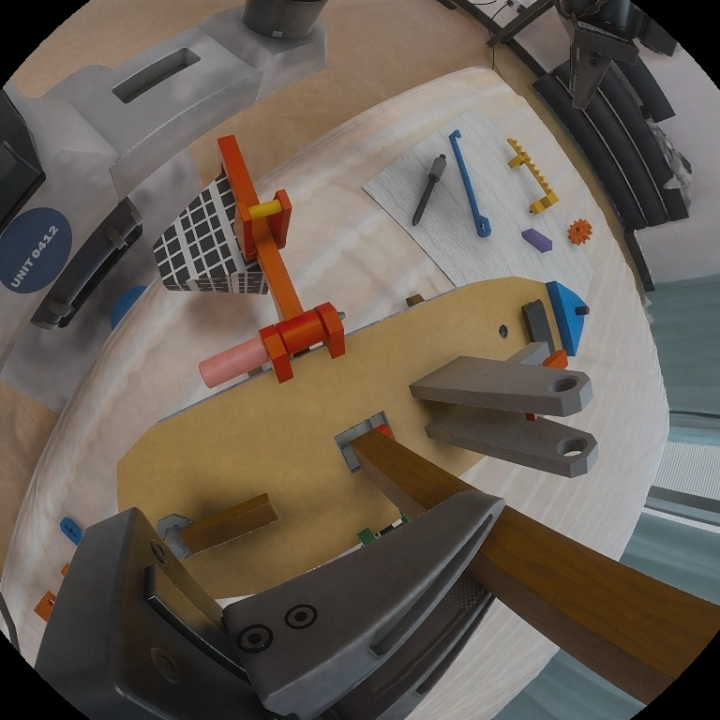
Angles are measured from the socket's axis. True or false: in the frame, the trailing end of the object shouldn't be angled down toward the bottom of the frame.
True

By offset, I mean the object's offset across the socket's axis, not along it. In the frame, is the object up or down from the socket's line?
It's down from the line in the frame.

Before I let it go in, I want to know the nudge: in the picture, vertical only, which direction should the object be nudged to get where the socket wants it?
Up

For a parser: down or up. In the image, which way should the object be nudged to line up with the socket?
up

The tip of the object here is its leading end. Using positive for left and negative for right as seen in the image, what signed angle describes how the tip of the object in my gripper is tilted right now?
-2°

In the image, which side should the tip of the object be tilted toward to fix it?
Left

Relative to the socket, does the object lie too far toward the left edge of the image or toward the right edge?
It lies too far toward the right edge.
